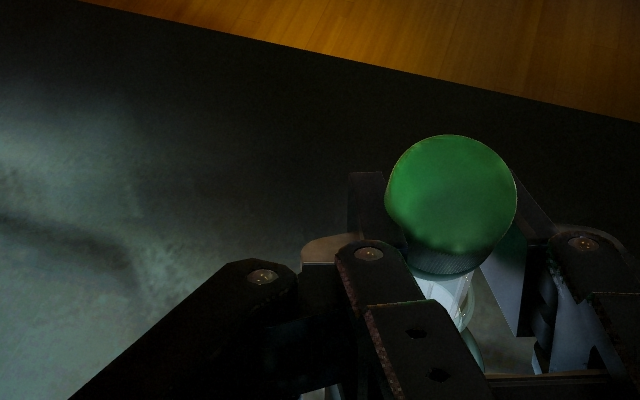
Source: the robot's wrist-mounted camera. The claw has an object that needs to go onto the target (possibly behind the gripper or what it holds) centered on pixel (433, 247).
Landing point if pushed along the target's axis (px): (431, 241)
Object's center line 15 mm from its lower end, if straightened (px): (444, 185)
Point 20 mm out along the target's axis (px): (446, 193)
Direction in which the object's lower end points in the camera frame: [-0.02, 0.34, 0.94]
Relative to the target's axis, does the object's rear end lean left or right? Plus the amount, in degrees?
5 degrees right
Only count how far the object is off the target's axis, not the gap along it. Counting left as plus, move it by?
-1 mm
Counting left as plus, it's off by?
1 mm
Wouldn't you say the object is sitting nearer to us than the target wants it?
No
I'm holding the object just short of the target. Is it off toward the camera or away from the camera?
It's off away from the camera.
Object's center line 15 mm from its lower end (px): (447, 204)
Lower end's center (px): (434, 227)
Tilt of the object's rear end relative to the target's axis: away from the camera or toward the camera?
Toward
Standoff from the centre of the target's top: 6 mm
